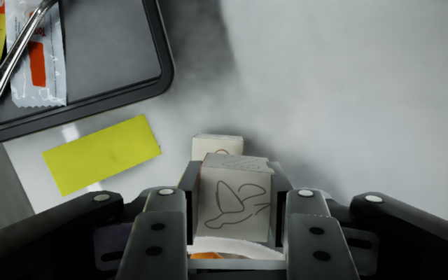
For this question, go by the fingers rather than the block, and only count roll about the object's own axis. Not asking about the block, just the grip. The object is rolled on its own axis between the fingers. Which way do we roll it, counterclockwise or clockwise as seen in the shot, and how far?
Counterclockwise, 5°
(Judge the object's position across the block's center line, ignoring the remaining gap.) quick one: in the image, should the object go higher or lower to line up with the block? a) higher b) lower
a
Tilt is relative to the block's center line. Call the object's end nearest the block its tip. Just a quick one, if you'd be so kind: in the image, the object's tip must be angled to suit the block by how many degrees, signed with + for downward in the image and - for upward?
+3°
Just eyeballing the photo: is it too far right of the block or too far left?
It's too far right.
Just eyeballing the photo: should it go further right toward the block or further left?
It should go further left.
